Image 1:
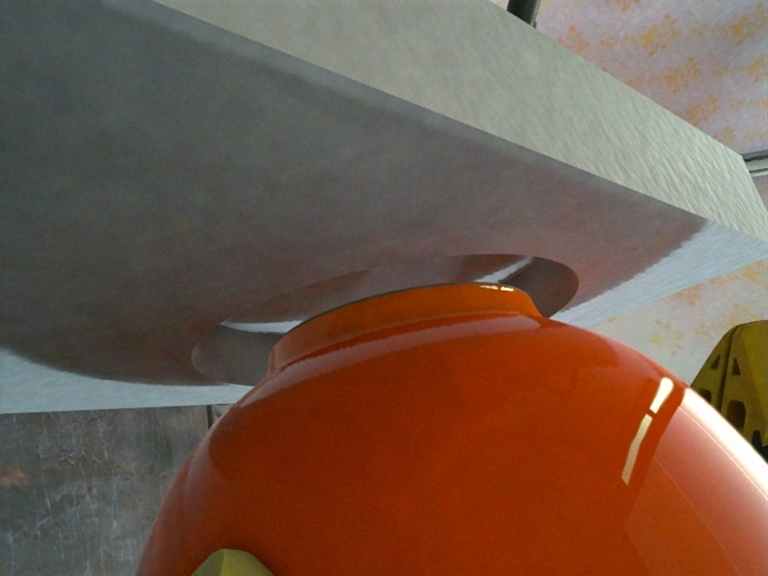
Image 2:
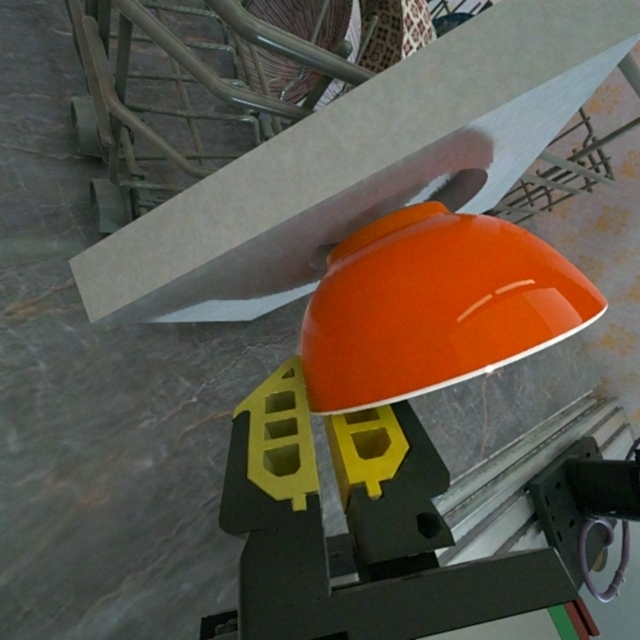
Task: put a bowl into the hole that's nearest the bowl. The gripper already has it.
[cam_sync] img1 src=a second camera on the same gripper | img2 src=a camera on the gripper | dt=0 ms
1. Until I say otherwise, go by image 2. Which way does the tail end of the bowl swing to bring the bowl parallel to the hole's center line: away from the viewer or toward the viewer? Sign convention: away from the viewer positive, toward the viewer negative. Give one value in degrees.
1
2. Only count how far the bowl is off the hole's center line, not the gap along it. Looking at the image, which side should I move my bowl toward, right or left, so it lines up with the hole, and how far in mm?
Right, 5.5 mm
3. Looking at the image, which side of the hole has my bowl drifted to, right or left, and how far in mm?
Left, 5.5 mm
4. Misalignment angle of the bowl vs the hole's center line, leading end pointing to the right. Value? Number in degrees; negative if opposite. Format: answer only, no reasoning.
1
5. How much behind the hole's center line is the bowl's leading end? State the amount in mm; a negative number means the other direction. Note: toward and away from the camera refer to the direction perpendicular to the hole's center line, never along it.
-10.5
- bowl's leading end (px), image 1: (401, 332)
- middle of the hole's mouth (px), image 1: (389, 335)
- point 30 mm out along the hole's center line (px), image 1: (417, 471)
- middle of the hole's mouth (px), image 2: (393, 229)
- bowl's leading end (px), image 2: (382, 235)
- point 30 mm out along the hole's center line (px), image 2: (419, 287)
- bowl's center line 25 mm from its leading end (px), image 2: (404, 287)
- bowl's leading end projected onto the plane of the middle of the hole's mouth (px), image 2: (379, 229)
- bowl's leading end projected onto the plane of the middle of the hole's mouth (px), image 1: (398, 318)
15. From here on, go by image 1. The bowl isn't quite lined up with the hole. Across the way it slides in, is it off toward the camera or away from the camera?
toward
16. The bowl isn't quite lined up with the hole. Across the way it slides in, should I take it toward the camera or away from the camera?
away
